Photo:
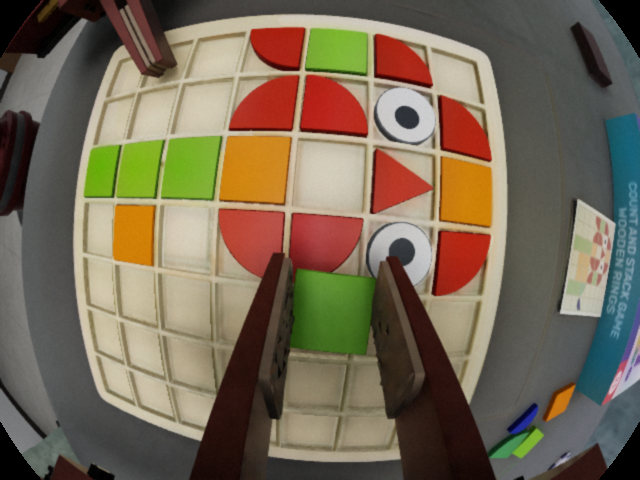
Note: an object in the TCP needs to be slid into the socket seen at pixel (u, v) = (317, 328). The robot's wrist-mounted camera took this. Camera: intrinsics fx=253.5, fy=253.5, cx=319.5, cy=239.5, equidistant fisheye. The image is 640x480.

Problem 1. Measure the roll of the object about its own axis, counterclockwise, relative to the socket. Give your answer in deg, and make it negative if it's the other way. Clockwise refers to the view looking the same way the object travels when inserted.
-2
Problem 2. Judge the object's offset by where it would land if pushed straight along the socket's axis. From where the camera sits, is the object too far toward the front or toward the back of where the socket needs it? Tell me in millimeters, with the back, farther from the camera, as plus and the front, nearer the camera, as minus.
-10.1 mm
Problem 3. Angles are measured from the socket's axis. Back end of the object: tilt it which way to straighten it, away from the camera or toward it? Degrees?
Away from the camera, 8°
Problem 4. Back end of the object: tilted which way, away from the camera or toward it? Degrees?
Toward the camera, 8°
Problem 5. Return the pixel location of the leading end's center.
(331, 311)
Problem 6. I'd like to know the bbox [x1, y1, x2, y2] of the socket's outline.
[282, 291, 355, 360]
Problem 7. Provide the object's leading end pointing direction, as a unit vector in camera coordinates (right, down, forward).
[-0.01, 0.11, 0.99]
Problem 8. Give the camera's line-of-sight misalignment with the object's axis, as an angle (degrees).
10
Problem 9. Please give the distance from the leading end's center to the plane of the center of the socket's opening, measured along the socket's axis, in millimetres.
10.4
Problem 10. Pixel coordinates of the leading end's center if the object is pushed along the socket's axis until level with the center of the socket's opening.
(330, 302)
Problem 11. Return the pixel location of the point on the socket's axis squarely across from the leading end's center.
(317, 339)
